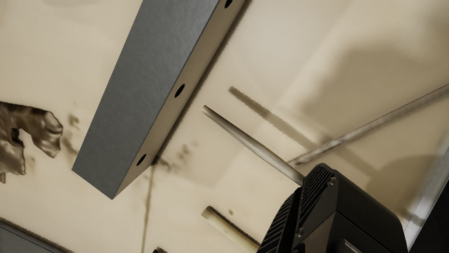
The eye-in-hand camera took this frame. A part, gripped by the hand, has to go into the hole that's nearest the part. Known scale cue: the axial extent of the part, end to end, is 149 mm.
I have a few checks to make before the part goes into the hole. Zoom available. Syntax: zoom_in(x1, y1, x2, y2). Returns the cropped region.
zoom_in(140, 50, 250, 160)
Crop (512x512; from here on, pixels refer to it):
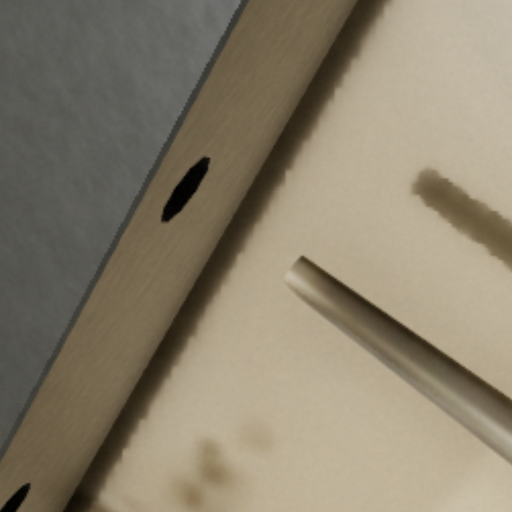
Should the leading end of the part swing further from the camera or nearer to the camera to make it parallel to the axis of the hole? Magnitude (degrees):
0°
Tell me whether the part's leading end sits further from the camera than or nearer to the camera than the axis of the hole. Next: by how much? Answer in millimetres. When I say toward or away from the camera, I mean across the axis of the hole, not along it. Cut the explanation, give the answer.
Nearer, 2 mm
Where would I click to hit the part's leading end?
(292, 269)
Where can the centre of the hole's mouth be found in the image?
(185, 189)
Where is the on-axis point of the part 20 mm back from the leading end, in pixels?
(441, 379)
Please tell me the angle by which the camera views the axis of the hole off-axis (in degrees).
77°
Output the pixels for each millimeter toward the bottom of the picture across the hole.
9.1
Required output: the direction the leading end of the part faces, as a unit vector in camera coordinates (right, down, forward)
[-0.81, -0.59, 0.06]
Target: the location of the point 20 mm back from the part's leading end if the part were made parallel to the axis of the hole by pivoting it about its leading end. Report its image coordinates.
(442, 377)
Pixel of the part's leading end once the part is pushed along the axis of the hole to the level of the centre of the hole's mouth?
(180, 189)
